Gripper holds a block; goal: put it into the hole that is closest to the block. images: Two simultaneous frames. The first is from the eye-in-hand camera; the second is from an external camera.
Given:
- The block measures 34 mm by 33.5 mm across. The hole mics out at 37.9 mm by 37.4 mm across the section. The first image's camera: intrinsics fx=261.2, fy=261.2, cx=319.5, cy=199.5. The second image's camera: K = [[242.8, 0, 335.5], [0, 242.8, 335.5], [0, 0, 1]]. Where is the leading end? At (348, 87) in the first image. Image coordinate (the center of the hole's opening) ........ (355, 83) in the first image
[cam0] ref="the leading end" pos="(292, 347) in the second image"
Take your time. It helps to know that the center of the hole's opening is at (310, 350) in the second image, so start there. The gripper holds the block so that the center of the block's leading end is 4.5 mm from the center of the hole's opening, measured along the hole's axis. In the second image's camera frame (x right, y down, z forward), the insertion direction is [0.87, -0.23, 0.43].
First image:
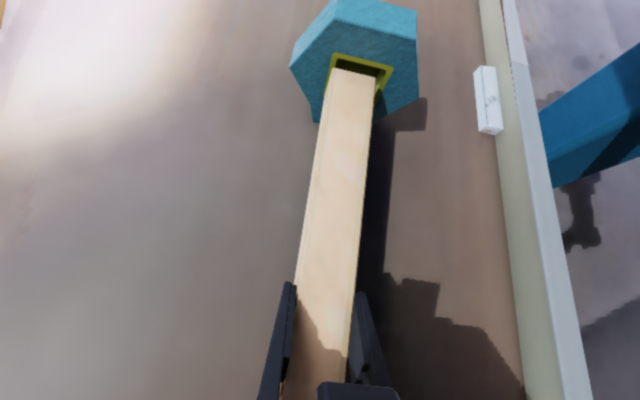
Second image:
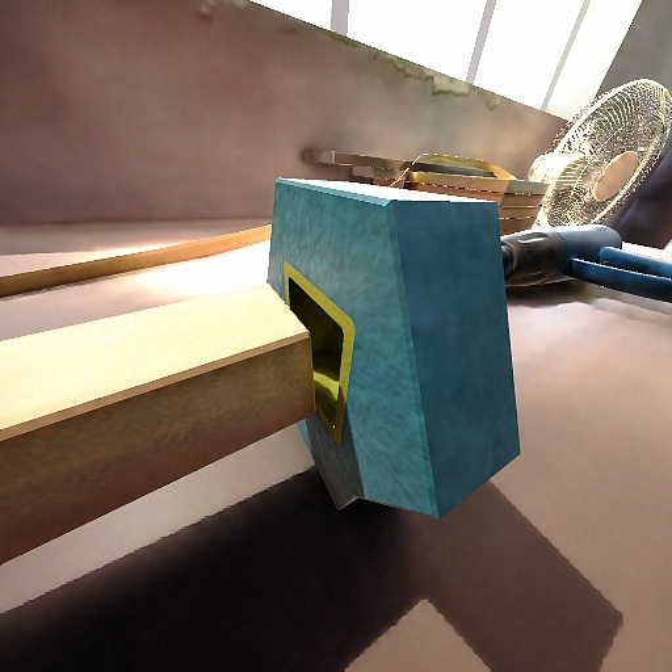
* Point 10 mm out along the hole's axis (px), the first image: (353, 93)
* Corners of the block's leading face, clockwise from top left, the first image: (332, 66), (377, 77), (362, 105), (324, 96)
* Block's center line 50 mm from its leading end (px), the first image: (341, 144)
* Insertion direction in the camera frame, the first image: [0.15, -0.92, 0.35]
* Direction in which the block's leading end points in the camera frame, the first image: [0.14, -0.95, 0.28]
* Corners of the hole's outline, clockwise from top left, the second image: (288, 274), (344, 330), (334, 430), (292, 360)
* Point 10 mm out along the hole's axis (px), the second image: (280, 358)
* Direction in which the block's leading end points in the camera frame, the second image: [0.86, -0.30, 0.41]
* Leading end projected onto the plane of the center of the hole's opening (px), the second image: (304, 344)
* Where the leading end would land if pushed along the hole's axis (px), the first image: (349, 82)
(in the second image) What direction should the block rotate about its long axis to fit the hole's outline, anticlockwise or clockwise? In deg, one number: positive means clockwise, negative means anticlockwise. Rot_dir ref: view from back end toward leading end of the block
-1
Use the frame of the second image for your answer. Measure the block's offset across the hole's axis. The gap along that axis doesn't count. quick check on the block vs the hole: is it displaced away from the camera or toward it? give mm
away from the camera, 4 mm
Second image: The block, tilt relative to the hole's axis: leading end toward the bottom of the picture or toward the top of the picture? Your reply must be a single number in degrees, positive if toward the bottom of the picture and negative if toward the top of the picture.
-4
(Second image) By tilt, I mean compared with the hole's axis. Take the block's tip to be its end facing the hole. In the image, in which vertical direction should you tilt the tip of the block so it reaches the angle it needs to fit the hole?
Down
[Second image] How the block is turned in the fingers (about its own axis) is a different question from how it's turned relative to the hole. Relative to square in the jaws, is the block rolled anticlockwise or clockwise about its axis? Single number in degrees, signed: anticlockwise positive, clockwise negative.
-1
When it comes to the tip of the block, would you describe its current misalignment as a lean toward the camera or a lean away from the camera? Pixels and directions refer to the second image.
Toward
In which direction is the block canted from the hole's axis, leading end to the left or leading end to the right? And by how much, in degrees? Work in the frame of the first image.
Left, 1°
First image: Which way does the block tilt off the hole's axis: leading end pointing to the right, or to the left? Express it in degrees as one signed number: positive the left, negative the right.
1
